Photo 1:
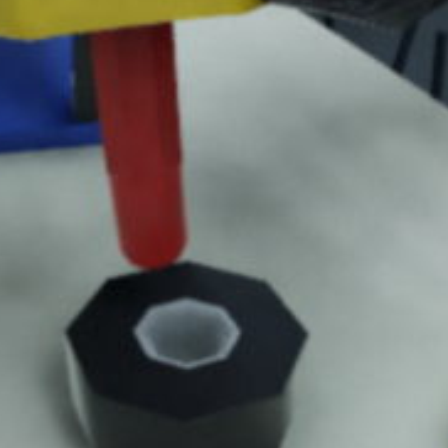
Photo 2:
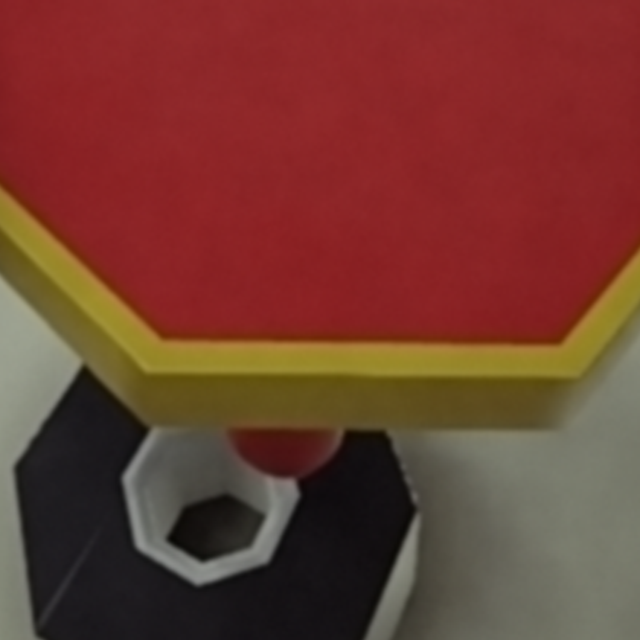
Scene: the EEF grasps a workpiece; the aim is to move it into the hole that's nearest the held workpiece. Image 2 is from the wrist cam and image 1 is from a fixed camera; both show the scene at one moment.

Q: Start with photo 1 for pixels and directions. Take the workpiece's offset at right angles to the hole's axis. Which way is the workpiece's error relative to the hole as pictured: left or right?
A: Left

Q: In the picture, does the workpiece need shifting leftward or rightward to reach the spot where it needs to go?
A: It needs shifting rightward.

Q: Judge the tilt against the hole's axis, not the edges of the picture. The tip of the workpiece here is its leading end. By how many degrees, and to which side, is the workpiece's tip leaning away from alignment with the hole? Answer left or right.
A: 6 degrees, right

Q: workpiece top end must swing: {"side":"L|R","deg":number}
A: {"side":"R","deg":6}

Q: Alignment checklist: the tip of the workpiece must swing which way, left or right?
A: left

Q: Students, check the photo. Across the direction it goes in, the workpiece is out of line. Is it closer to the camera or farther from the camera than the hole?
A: Farther

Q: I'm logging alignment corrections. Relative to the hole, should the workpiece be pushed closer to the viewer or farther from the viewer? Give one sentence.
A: It should be pushed closer to the viewer.
